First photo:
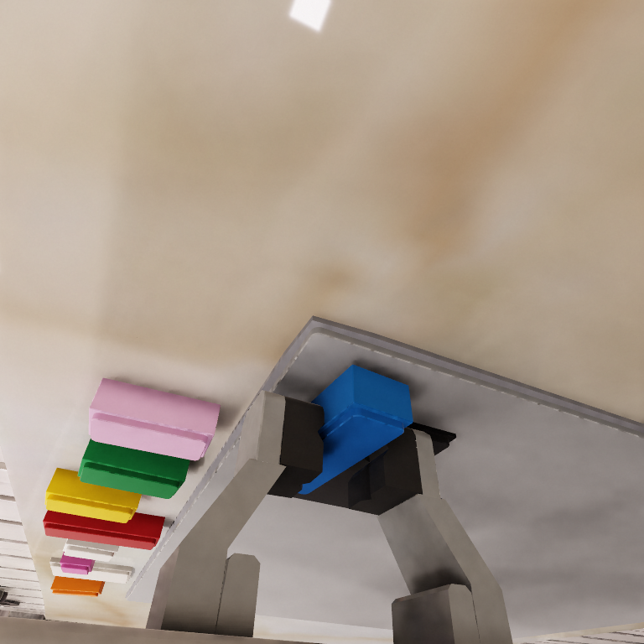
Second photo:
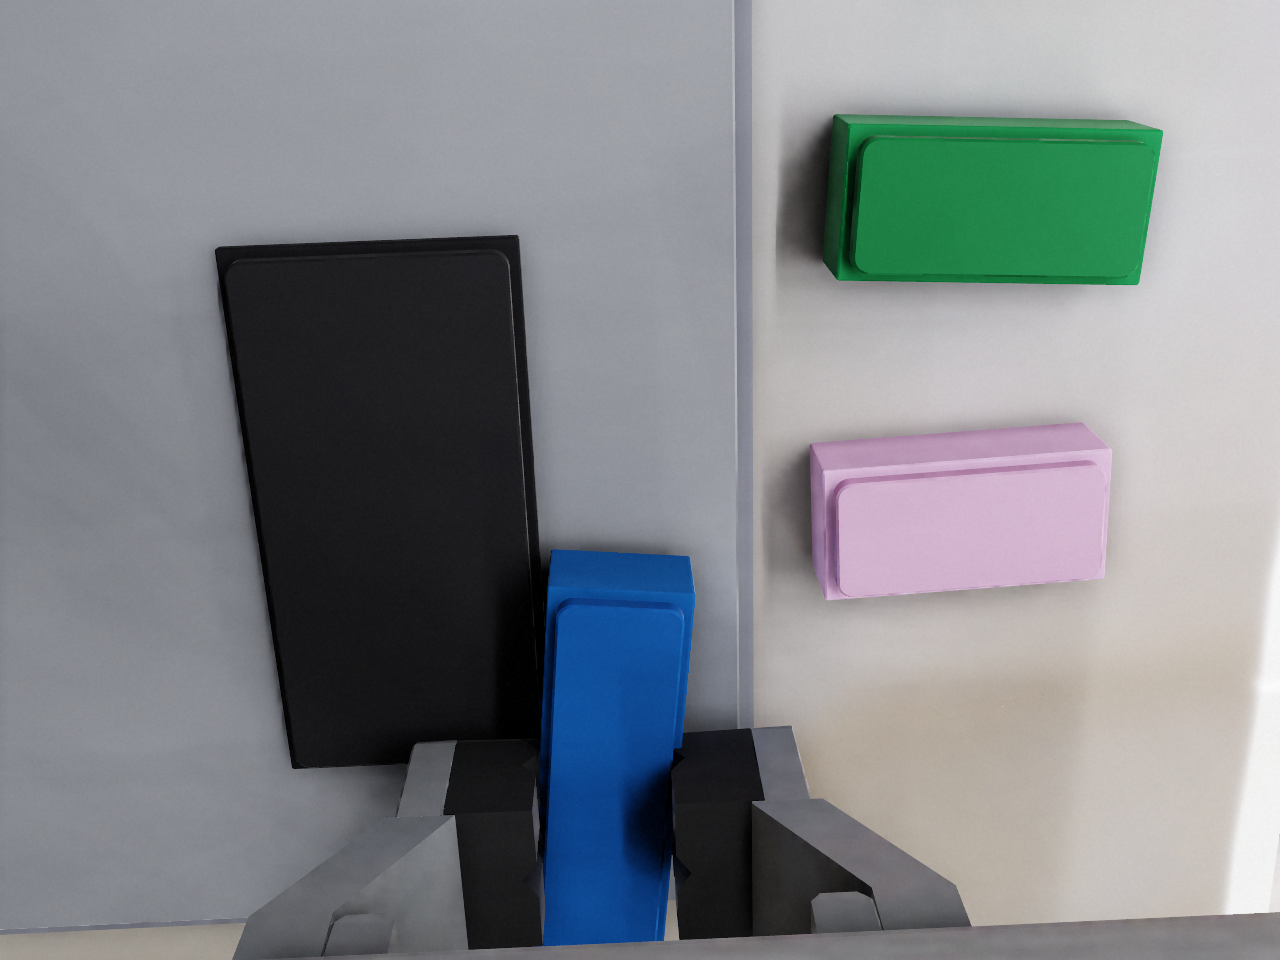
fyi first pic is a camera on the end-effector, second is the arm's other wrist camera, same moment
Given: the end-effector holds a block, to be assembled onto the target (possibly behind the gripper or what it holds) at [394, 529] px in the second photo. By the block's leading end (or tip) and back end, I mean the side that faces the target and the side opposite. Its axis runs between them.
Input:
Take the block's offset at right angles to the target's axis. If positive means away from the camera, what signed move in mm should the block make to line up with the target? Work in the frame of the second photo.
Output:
-23.1 mm
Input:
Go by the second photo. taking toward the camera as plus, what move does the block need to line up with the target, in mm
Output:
+23.1 mm
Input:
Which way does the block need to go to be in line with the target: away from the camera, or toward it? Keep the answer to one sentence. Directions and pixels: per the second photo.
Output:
It needs to go toward the camera.
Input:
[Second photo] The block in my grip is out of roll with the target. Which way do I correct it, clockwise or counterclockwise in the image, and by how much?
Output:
Counterclockwise, by 6°.
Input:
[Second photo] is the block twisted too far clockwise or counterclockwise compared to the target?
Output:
clockwise
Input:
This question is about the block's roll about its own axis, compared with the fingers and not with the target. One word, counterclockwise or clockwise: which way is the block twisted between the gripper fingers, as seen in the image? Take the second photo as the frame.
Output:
clockwise
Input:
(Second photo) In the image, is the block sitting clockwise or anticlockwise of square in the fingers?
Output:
clockwise
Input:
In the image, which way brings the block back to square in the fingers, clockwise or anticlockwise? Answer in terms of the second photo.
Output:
anticlockwise
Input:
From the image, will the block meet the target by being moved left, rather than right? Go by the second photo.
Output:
Yes
